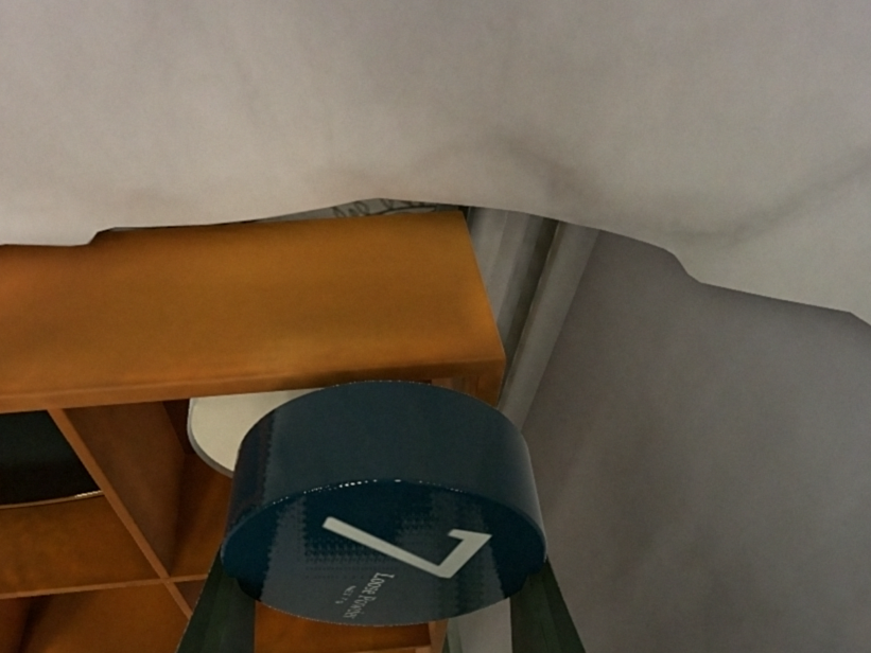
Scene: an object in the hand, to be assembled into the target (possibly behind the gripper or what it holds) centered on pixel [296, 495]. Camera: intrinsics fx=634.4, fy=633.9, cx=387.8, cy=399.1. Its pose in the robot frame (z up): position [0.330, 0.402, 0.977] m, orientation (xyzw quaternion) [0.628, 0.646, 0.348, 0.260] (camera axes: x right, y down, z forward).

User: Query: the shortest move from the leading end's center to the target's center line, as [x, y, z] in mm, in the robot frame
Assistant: [27.4, -18.2, 0.0]
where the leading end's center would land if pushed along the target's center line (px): (377, 425)
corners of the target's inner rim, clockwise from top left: (57, 405), (480, 373), (448, 552), (169, 578)

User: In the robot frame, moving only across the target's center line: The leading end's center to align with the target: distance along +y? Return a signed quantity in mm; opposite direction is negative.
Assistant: -18

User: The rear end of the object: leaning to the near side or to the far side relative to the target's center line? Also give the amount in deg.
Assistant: near side, 1°

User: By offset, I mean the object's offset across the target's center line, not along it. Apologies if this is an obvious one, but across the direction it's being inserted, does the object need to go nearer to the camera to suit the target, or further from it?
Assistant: further

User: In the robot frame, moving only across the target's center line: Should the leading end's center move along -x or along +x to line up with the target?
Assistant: +x
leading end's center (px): (383, 475)

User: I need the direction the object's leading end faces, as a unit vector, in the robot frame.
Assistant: [0.01, 0.08, -1.00]
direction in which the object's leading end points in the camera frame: [-0.02, -0.77, 0.64]
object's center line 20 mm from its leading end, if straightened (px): (393, 568)

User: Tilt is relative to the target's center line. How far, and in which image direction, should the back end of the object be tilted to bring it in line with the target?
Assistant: 5° to the right

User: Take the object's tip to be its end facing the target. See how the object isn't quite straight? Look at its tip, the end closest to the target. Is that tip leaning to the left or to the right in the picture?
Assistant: Right

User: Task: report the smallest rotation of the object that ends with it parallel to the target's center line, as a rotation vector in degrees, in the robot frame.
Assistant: [-5, 1, 0]
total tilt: 5°
